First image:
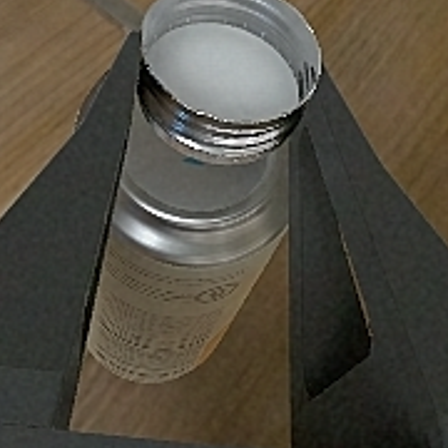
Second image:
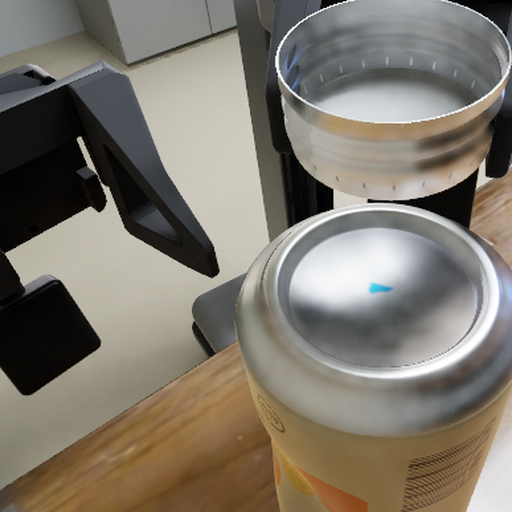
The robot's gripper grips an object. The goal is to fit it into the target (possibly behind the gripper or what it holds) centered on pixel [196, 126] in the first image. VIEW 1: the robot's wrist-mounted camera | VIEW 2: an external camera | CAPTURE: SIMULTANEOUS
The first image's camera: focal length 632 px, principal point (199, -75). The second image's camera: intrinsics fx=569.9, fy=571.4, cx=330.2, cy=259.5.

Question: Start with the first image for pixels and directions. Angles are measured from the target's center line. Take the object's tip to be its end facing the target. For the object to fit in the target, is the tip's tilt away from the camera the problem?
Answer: No
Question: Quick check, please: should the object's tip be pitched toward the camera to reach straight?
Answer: No
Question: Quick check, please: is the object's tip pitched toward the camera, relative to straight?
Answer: Yes
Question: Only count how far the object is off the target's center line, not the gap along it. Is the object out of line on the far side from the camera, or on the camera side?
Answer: On the camera side, 8 mm.
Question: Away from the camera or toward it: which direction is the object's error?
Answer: Toward the camera.
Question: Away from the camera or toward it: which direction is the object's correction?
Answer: Away from the camera.
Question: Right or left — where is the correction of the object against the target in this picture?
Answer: Left
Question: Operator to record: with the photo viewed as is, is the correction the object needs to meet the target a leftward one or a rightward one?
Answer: Leftward
